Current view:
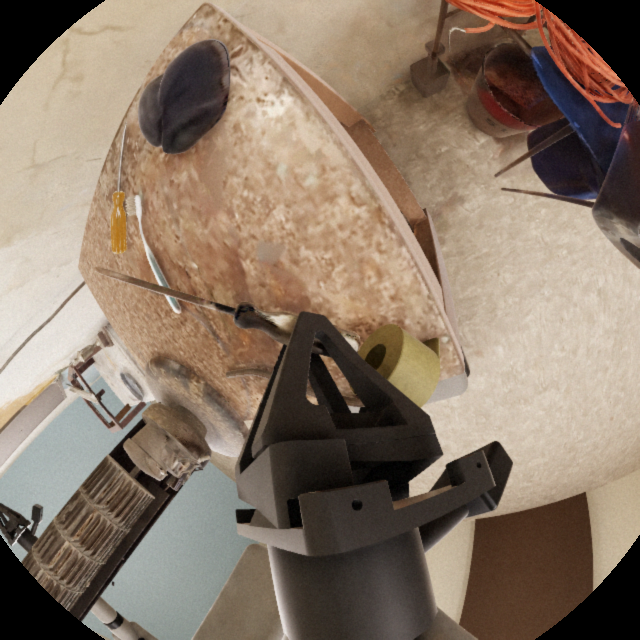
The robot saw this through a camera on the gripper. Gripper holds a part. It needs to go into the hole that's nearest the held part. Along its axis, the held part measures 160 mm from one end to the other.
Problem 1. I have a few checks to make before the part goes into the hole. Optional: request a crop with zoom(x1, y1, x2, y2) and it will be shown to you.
zoom(260, 240, 440, 420)
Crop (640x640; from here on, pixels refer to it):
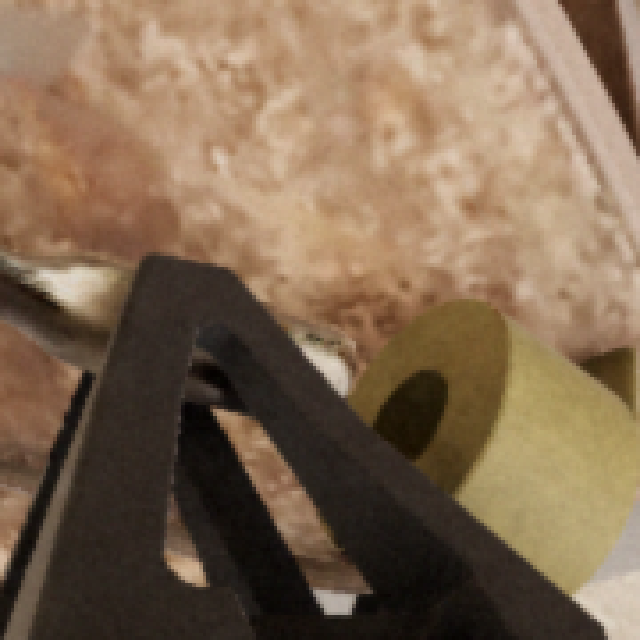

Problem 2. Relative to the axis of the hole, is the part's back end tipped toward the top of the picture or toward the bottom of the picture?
Down

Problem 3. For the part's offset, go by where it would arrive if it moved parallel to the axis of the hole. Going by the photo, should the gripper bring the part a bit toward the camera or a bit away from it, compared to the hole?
A bit toward the camera, 4.3 mm.

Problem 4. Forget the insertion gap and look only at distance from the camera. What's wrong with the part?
Too far from the camera.
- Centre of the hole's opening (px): (405, 422)
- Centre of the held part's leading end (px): (341, 383)
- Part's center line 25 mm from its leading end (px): (195, 342)
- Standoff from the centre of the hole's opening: 11.4 mm
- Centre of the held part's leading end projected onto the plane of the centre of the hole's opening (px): (394, 415)
